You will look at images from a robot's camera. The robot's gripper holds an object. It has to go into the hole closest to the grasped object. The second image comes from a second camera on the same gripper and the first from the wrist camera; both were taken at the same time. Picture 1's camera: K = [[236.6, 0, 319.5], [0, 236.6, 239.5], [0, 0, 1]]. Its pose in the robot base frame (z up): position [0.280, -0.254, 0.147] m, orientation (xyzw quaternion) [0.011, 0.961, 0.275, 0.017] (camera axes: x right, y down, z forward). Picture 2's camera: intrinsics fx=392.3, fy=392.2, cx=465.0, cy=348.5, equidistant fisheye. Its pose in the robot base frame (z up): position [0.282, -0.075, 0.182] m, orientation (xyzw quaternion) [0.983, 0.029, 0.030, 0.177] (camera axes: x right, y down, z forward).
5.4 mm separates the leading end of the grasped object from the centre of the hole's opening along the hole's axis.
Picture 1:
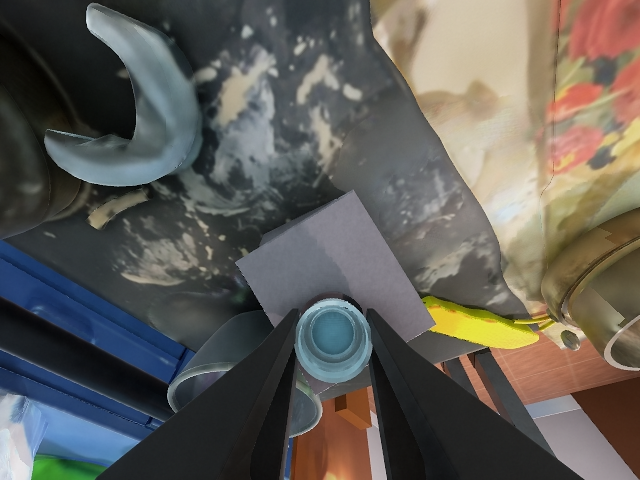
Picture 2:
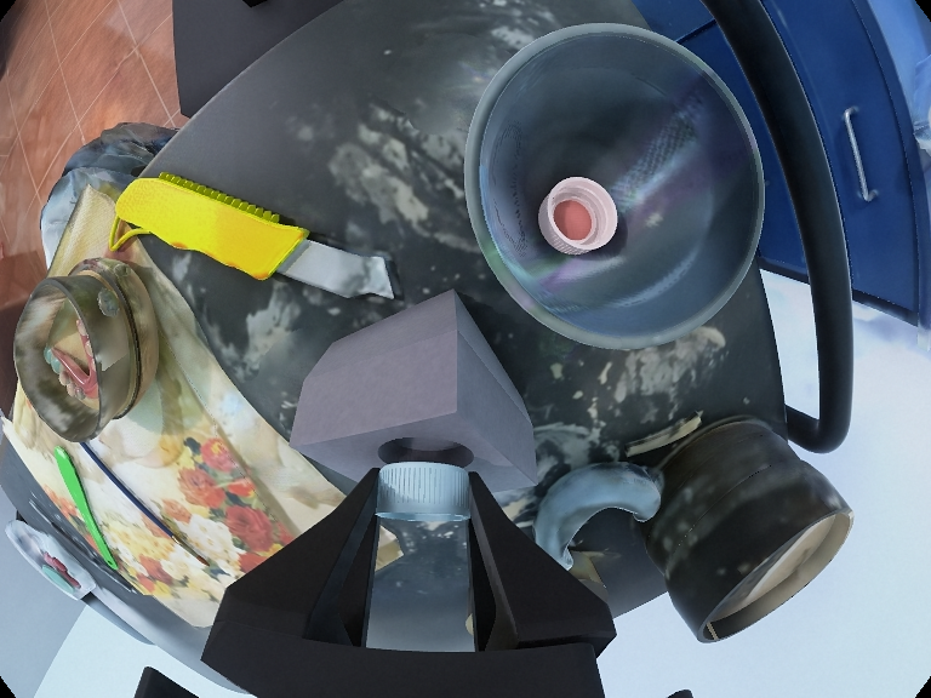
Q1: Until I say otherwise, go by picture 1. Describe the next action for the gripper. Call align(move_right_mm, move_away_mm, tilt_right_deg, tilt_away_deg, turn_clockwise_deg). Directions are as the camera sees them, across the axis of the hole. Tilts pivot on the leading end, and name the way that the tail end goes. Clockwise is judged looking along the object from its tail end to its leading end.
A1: align(-0.3, -0.2, 0, 8, 0)
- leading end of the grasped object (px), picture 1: [332, 331]
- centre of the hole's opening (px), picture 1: [332, 326]
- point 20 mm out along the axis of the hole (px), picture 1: [332, 344]
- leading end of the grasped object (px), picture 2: [424, 471]
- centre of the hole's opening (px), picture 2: [425, 457]
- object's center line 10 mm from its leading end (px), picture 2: [423, 500]
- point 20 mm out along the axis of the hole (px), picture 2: [423, 512]
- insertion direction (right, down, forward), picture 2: [-0.01, -0.79, 0.61]
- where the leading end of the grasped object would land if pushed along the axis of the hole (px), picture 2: [424, 456]
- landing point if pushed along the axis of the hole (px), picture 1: [332, 326]
